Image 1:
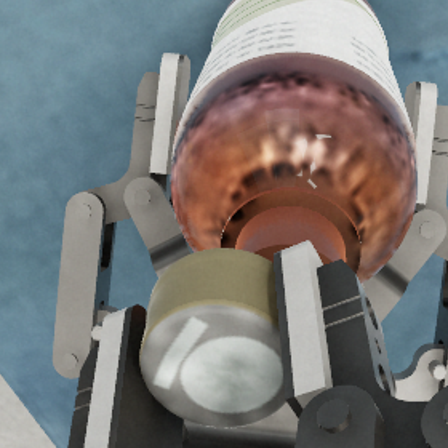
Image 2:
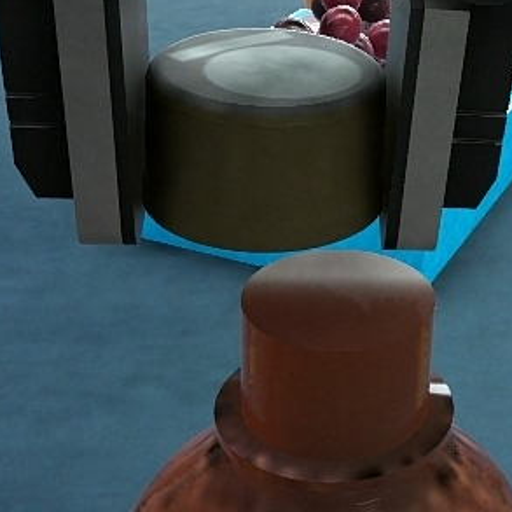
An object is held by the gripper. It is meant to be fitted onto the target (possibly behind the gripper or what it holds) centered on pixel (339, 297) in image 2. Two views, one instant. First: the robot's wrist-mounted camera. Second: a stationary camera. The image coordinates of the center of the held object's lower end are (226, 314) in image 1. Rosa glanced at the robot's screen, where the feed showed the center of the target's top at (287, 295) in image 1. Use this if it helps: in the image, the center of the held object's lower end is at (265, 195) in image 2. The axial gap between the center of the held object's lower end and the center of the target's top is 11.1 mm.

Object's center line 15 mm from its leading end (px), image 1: (220, 362)
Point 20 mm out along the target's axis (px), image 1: (284, 355)
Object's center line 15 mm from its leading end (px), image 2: (267, 88)
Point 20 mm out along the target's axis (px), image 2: (343, 158)
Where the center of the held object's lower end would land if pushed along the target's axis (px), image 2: (265, 269)
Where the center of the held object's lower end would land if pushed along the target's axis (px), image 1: (232, 283)

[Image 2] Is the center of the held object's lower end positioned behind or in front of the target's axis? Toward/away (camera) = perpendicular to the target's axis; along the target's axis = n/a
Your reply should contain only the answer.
Behind

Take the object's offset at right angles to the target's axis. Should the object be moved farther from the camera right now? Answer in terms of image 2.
No

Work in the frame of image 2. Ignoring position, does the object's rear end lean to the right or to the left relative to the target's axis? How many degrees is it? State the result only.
Right, 1 deg

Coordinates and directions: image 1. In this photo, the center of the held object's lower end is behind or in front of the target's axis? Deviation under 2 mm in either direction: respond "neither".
neither
